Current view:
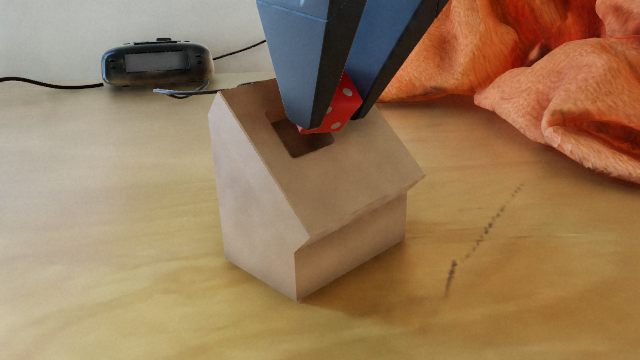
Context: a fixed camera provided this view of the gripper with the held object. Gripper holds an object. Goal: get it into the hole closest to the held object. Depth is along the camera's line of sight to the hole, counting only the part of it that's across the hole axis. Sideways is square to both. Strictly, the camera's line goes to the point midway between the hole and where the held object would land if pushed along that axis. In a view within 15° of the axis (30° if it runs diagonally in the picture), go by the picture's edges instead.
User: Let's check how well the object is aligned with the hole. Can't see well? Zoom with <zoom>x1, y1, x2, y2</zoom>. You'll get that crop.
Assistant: <zoom>230, 60, 380, 210</zoom>
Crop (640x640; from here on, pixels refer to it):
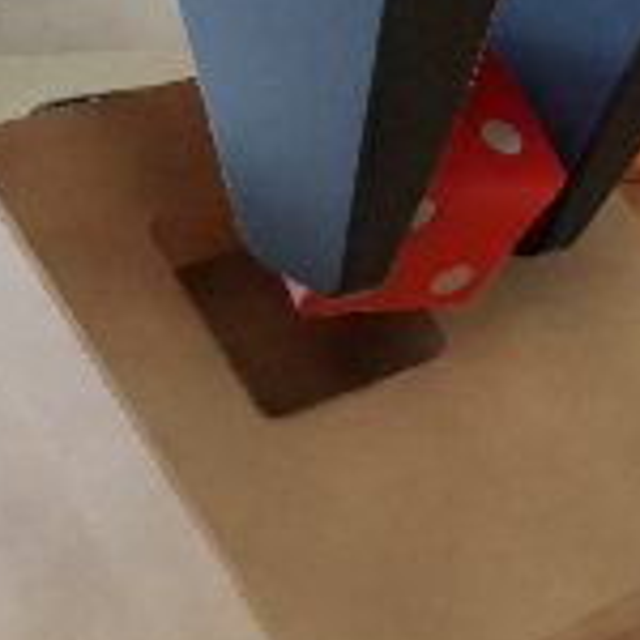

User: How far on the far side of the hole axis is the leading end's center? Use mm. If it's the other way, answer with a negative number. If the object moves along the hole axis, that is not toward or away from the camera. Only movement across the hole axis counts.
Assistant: 5

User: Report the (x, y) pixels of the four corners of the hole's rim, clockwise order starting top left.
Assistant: (135, 222), (333, 165), (460, 349), (267, 423)

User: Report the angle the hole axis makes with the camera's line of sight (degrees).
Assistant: 44°

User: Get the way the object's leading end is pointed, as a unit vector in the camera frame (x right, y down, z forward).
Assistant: [-0.45, 0.53, 0.72]

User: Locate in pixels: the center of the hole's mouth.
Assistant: (302, 287)

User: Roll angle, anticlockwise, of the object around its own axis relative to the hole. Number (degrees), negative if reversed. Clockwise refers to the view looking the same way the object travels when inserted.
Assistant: -13

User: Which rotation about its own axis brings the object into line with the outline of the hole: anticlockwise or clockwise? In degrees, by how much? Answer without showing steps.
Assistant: Anticlockwise, 13°

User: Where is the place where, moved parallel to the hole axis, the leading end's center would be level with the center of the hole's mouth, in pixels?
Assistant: (335, 254)

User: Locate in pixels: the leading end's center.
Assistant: (349, 234)

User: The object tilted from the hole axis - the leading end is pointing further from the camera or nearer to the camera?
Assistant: Nearer

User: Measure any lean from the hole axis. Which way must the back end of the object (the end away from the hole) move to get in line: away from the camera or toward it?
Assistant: Toward it

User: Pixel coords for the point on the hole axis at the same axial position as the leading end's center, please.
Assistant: (315, 268)

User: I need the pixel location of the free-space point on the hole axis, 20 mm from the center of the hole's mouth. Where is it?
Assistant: (425, 112)

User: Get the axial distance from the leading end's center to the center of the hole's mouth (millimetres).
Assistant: 2 mm
